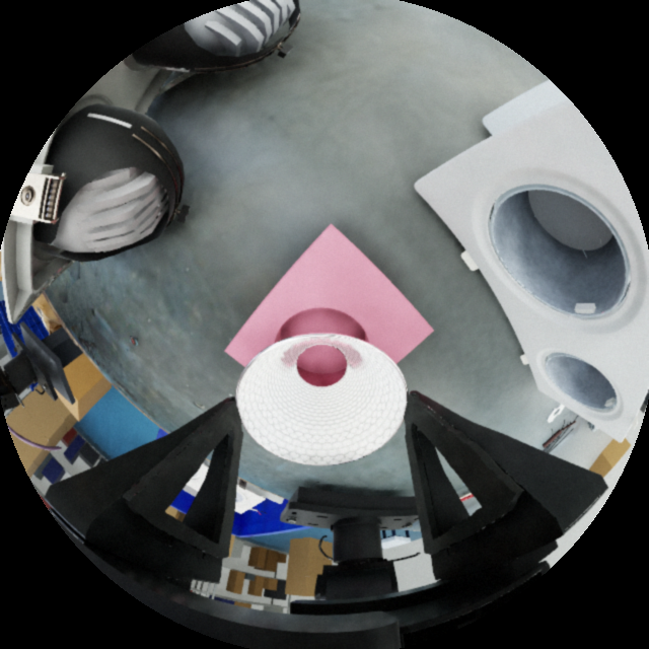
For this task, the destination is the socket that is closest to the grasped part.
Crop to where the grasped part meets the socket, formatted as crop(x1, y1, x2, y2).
crop(210, 260, 420, 470)
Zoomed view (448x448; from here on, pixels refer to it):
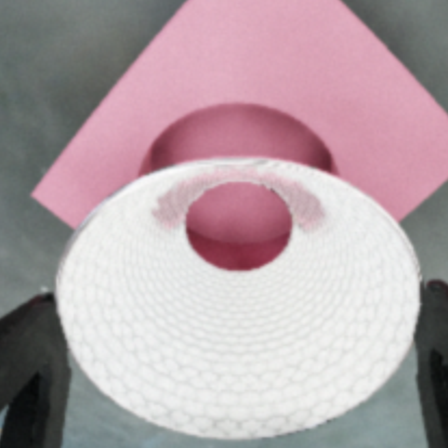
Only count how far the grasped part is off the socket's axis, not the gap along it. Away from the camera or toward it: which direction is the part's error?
Away from the camera.
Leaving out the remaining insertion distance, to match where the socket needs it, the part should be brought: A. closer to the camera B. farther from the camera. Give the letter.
A
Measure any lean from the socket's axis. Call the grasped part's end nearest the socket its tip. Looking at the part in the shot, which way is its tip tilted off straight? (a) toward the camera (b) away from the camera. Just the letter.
b
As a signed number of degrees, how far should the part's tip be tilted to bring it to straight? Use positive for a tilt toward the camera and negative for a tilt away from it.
+4°
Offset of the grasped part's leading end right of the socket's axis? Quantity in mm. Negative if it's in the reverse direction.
0.5
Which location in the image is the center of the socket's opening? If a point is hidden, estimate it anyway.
(238, 200)
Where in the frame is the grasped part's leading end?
(238, 227)
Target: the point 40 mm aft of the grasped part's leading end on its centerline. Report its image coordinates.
(239, 330)
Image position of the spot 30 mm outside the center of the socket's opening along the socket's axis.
(234, 273)
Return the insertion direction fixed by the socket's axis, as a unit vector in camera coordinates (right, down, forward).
[0.02, -0.40, 0.92]
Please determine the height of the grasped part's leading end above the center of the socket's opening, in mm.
2.8 mm
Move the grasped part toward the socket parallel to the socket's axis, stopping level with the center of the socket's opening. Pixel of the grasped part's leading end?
(239, 222)
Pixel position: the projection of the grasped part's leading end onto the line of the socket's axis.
(238, 206)
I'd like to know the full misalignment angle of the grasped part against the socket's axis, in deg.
4 deg
